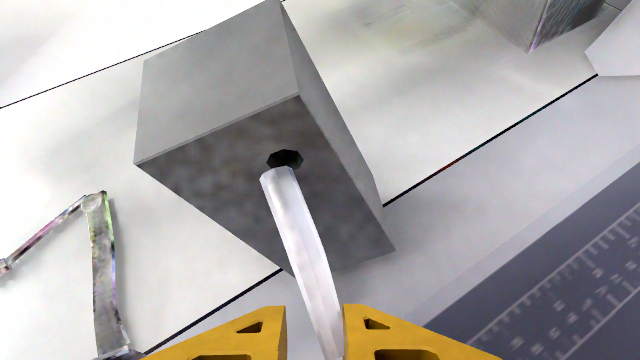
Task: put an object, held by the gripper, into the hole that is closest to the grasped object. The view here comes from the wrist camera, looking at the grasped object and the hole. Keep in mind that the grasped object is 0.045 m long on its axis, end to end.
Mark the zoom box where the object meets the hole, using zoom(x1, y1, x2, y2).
zoom(170, 90, 350, 270)
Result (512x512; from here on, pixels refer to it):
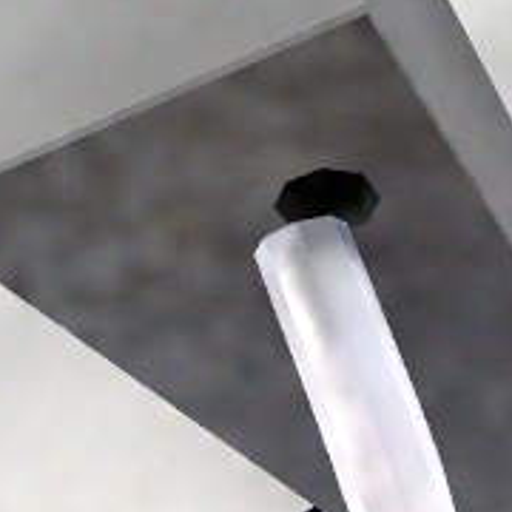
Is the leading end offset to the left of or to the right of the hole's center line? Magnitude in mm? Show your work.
Leading end at [300, 238], hole at [327, 203]
Gap along the axis ≈ 3.4 mm
Pushed straight in, it lands at [296, 208]
Its miss has a component of 31.7 px to the left
Scale that way ≈ 11.29 px/mm
Offset = 31.7 / 11.29 = 2.8 mm
Final answer: left, 2.8 mm
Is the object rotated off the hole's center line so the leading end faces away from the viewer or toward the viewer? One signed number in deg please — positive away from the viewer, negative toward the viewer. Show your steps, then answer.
If it were straight, the object would be seen about 53° from end-on
It's seen about 70° from end-on
Its rear end leans 70 - 53 = 17° away from the viewer, so its leading end points toward the viewer
Final answer: -17
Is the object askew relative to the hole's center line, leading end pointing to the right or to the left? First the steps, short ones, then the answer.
Leading end at [300, 238]
20 mm back along its center line: [379, 453]
If it were straight, that would be at [331, 443]
The difference has a component of 45.9 px to the right
At about 12.58 px/mm, that's 45.9 / 12.58 = 3.6 mm
Its rear end leans asin(3.6 / 20) = 10° that way, so its leading end points to the left
Final answer: left
